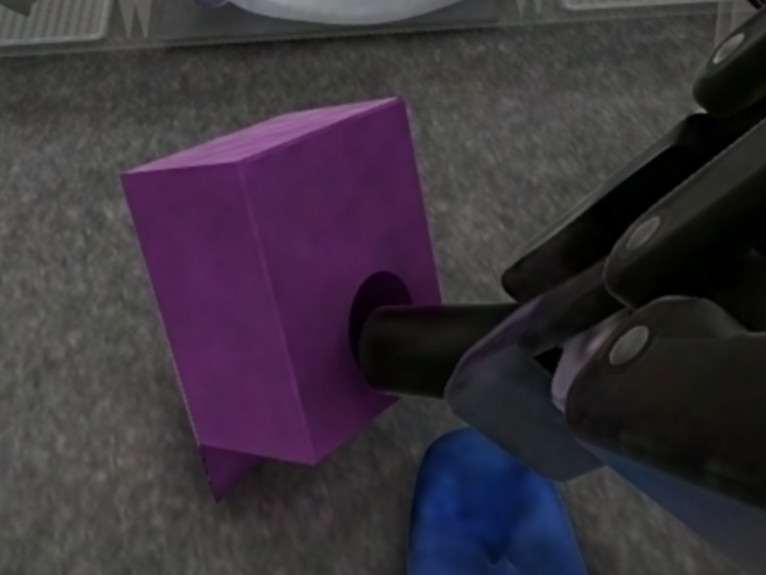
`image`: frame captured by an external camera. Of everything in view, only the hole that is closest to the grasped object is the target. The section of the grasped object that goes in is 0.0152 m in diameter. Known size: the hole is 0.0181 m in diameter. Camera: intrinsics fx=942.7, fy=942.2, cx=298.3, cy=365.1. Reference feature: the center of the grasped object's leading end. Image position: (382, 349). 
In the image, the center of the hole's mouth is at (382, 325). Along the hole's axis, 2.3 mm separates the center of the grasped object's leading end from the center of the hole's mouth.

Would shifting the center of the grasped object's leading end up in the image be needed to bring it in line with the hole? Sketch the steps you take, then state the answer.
Leading end at (382, 349), hole at (382, 325)
Gap along the axis ≈ 2.3 mm
Pushed straight in, it lands at (371, 348)
Its miss has a component of 23.9 px down in the image
Scale that way ≈ 6.06 px/mm
Offset = 23.9 / 6.06 = 3.9 mm
=> Yes
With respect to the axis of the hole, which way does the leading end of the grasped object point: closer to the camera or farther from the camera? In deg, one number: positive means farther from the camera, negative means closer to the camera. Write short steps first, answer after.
Leading end at (382, 349)
10 mm back along its center line: (436, 352)
If it were straight, that would be at (434, 353)
The difference has a component of 2.2 px farther from the camera
At about 3.61 px/mm, that's 2.2 / 3.61 = 0.6 mm
Its back end leans asin(0.6 / 10) = 3° that way, so its leading end points closer to the camera
=> -3
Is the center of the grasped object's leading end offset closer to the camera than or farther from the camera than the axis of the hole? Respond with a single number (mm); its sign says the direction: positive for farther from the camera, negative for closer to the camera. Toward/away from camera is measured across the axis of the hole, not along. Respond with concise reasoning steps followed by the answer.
Leading end at (382, 349), hole at (382, 325)
Gap along the axis ≈ 2.3 mm
Pushed straight in, it lands at (371, 348)
Its miss has a component of 9.7 px closer to the camera
Scale that way ≈ 3.68 px/mm
Offset = 9.7 / 3.68 = 2.6 mm
=> -2.6
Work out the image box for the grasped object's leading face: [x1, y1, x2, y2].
[357, 305, 406, 393]
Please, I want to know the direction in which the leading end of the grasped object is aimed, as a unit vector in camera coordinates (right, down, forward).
[-0.78, -0.05, 0.62]
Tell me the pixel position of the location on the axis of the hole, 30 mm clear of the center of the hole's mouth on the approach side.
(548, 334)
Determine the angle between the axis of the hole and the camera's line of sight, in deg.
53°
